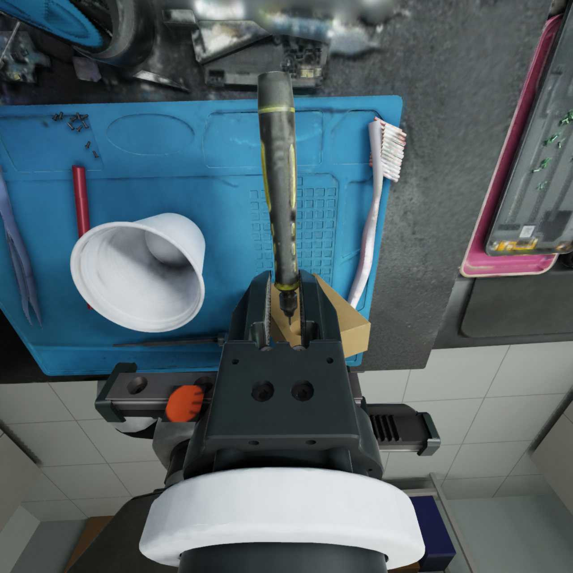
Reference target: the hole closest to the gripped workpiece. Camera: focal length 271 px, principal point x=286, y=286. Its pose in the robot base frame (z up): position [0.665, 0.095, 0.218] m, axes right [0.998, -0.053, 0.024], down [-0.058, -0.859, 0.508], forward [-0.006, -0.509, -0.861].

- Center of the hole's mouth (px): x=302, y=327
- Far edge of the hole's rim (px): x=301, y=319
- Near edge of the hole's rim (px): x=303, y=335
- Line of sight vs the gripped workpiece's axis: 55.9°
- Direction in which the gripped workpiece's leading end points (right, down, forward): [0.06, 0.90, 0.44]
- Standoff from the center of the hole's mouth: 2.6 mm
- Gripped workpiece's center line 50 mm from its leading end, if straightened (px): x=285, y=249
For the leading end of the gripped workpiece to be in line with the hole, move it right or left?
Right
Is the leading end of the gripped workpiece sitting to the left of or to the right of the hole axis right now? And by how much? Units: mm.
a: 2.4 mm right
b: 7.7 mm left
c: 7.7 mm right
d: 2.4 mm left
b
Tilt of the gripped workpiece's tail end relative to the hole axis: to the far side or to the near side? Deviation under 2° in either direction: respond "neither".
Far side
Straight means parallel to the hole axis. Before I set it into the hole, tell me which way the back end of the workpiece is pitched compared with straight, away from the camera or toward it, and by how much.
Away from the camera by 4.6°
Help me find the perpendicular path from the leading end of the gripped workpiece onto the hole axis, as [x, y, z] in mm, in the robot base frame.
[7.7, 0.0, -0.2]
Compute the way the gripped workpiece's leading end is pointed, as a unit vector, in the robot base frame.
[0.00, -1.00, 0.08]
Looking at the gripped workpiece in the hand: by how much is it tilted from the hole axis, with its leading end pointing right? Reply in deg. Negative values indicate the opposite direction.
0.4
